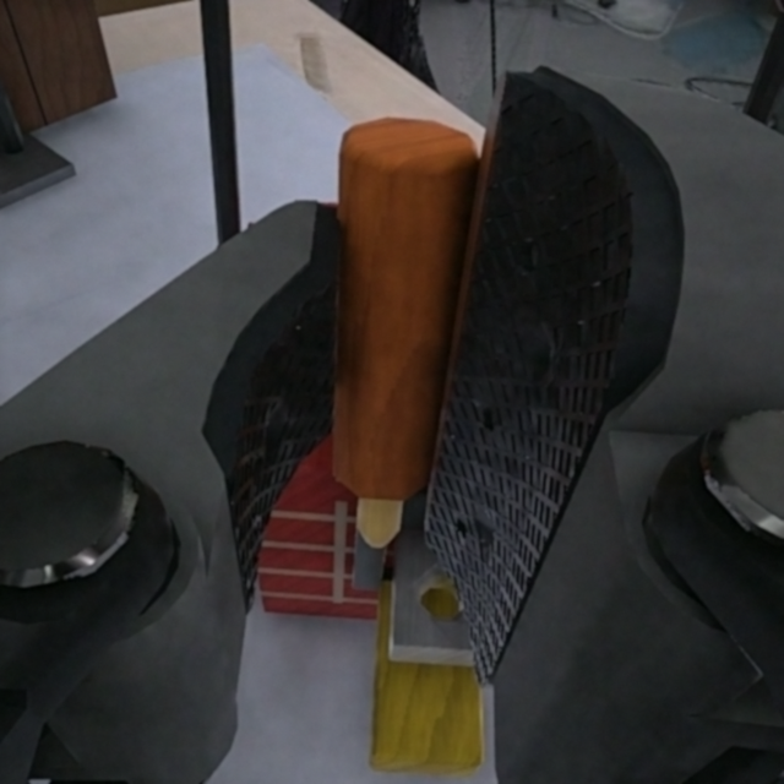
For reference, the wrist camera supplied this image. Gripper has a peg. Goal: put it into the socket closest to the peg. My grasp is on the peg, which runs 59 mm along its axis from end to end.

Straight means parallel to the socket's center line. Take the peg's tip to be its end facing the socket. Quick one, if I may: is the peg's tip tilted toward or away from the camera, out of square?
Toward
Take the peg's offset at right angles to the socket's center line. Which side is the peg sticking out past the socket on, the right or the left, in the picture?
left
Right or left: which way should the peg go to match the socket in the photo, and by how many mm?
Right, 11.8 mm
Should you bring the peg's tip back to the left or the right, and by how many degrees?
The left, 3°
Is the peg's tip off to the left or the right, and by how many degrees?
The right, 3°
